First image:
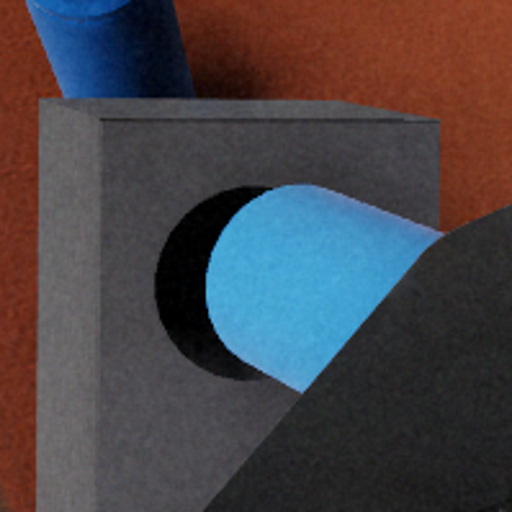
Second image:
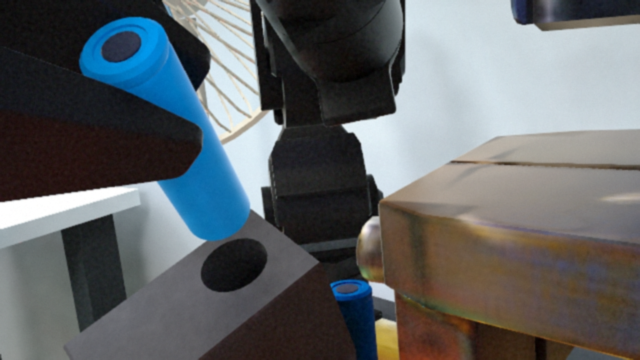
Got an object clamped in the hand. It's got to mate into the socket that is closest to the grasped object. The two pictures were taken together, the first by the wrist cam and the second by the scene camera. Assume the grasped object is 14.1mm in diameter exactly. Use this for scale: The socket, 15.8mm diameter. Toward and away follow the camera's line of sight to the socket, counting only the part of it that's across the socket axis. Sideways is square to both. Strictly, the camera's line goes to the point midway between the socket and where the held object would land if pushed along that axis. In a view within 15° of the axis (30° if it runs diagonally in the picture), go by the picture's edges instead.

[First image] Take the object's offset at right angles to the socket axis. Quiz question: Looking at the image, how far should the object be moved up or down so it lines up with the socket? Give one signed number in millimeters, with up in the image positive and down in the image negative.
-1.8 mm
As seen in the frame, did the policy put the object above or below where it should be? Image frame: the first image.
Above
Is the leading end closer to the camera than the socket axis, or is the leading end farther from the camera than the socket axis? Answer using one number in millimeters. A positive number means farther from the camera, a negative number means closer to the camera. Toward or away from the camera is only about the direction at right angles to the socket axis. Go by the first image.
-1.8
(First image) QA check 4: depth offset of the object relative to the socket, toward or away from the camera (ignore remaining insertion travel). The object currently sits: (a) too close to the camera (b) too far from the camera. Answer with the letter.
a
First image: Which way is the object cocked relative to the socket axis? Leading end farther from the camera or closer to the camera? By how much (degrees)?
14.8 degrees closer
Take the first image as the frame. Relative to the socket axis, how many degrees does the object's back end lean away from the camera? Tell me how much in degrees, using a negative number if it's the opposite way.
14.8
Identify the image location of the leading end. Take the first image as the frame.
(286, 275)
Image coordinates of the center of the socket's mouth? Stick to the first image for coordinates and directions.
(252, 283)
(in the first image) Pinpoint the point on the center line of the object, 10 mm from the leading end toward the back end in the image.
(353, 306)
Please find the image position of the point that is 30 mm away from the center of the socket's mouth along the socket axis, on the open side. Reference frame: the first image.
(357, 341)
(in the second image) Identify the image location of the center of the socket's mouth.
(233, 264)
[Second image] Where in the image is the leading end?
(219, 213)
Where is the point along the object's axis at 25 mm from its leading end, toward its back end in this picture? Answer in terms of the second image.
(177, 143)
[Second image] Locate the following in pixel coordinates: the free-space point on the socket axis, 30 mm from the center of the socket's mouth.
(182, 164)
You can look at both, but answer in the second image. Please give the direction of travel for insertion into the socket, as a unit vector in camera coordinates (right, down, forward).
[0.26, 0.73, 0.63]
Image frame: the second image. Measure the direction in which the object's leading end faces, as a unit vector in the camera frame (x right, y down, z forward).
[0.19, 0.56, 0.81]
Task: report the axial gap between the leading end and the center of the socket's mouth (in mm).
13.7
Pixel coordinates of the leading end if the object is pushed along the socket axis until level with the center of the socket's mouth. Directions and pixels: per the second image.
(240, 256)
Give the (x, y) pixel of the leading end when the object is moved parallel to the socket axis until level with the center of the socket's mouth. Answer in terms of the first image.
(244, 253)
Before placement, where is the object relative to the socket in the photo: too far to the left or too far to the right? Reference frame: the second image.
It's too far to the right.
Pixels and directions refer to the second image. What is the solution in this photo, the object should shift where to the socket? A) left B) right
A
